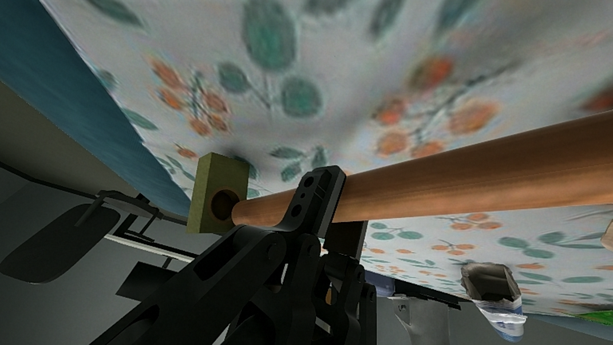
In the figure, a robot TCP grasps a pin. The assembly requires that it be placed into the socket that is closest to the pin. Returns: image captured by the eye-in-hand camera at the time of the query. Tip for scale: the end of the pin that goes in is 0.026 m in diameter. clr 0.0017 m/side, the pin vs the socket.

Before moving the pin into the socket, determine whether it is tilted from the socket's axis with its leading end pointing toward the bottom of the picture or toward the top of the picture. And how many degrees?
2.0 degrees down
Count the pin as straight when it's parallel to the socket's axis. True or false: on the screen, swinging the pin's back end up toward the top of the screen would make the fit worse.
True
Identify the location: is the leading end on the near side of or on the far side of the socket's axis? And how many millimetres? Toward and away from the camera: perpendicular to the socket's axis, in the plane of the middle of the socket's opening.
10.8 mm to the far side
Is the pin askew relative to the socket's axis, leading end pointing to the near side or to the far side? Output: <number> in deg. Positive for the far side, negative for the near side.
+3.7
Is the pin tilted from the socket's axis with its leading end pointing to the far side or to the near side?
Far side
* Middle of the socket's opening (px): (226, 204)
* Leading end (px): (243, 214)
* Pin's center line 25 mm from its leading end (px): (258, 211)
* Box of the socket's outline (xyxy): [211, 189, 240, 221]
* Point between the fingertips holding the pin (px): (340, 194)
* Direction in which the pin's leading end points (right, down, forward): [-0.75, 0.23, 0.62]
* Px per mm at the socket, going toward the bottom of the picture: 1.1
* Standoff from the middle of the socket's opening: 9.4 mm
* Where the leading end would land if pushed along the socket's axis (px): (237, 215)
